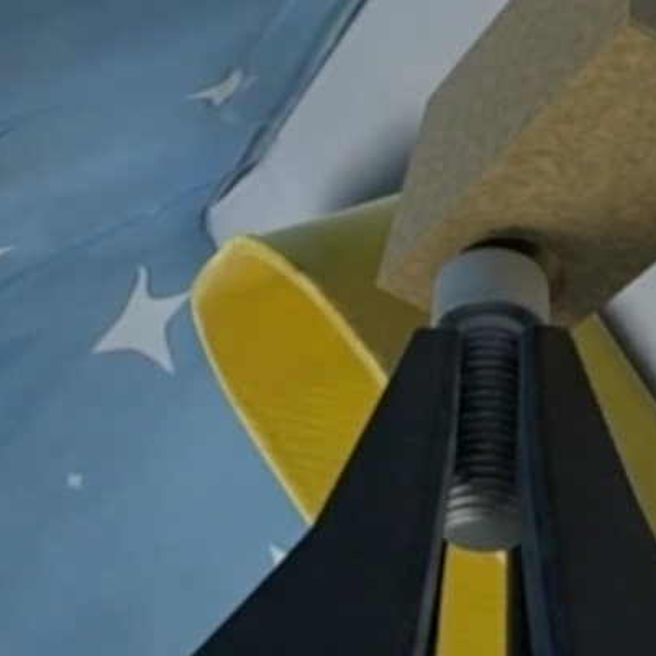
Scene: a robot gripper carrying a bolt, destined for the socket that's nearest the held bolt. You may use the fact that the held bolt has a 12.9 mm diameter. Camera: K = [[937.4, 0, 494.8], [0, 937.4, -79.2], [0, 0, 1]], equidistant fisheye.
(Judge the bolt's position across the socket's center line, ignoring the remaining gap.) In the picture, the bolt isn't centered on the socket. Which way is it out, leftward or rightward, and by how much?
Leftward, 2.0 mm

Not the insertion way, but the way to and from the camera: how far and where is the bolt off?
2.8 mm too close to the camera

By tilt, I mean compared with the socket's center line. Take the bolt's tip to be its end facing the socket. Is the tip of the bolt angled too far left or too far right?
Too far left

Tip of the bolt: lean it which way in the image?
Right

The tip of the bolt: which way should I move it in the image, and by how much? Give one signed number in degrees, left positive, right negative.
-5°
